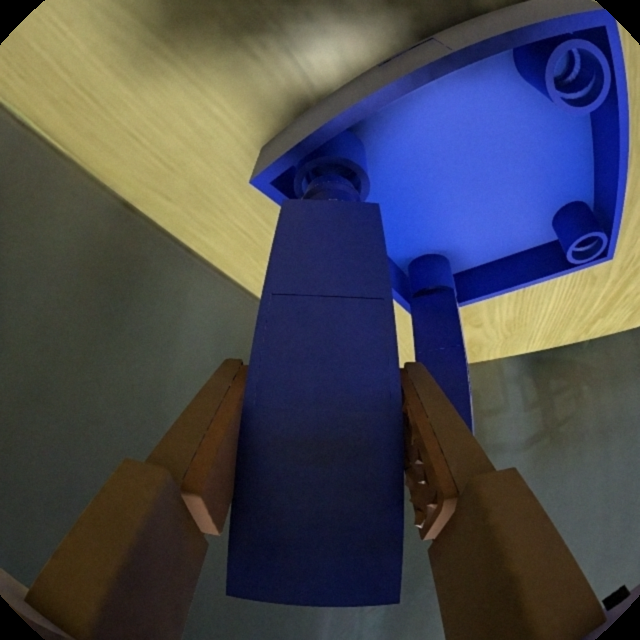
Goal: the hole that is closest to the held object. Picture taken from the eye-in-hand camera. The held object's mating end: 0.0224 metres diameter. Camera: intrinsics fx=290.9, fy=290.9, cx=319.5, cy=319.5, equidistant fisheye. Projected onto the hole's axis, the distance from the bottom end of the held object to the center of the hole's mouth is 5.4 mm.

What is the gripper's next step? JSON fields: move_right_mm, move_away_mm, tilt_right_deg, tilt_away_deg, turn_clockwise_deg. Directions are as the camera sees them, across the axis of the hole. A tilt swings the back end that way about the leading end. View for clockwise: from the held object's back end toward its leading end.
{"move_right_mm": 0.4, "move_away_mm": 0.2, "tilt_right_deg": 0, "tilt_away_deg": 6, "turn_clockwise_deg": 0}
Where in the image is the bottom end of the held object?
(330, 195)
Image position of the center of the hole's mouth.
(331, 187)
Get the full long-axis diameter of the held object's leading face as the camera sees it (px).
51
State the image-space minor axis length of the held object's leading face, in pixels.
41
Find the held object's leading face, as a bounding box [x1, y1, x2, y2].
[305, 173, 356, 214]
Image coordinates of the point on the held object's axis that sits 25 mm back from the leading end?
(329, 235)
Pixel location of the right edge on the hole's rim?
(361, 189)
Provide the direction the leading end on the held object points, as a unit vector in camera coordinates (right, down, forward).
[0.05, -0.85, 0.53]
